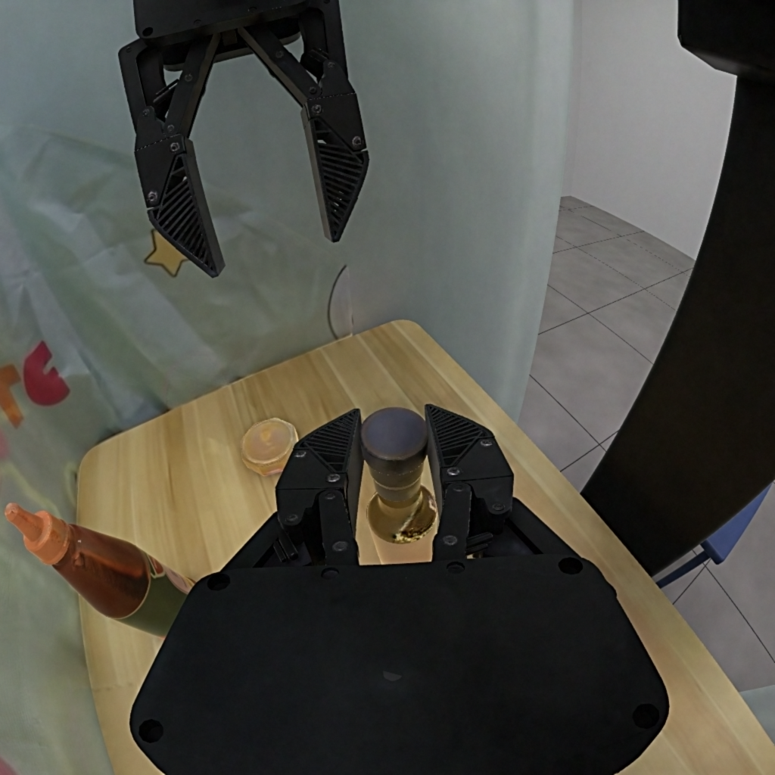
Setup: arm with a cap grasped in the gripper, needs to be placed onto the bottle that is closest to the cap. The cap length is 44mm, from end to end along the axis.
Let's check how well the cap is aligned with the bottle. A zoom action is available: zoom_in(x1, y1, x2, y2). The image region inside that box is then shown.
zoom_in(340, 420, 470, 550)
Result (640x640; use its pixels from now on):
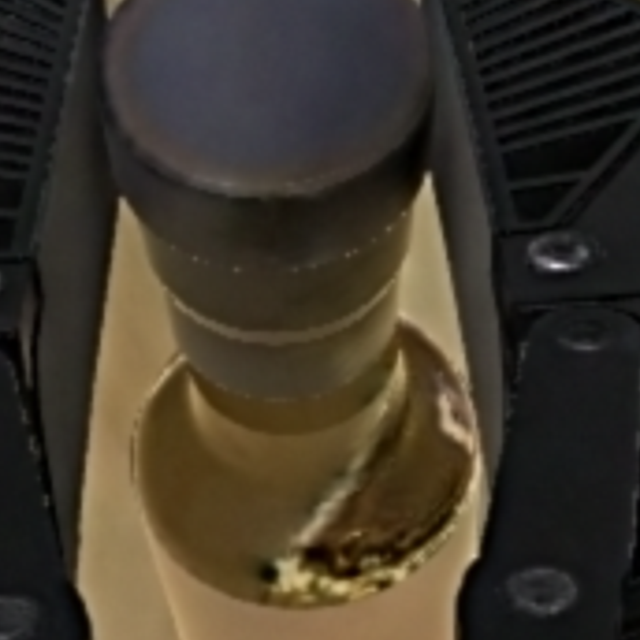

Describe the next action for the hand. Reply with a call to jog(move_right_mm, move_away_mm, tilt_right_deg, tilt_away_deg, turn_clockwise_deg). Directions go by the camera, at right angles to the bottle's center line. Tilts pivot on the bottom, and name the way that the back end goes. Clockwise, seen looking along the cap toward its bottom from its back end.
jog(0.5, -3.0, -1, -2, 0)

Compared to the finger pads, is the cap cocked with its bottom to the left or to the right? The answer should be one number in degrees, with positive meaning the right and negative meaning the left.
1
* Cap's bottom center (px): (283, 301)
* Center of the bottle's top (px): (292, 338)
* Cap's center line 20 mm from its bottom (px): (274, 203)
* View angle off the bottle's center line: 29°
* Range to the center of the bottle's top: 21.7 cm
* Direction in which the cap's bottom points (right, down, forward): [0.07, 0.71, 0.70]
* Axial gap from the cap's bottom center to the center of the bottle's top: 3.6 mm
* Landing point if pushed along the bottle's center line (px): (284, 317)
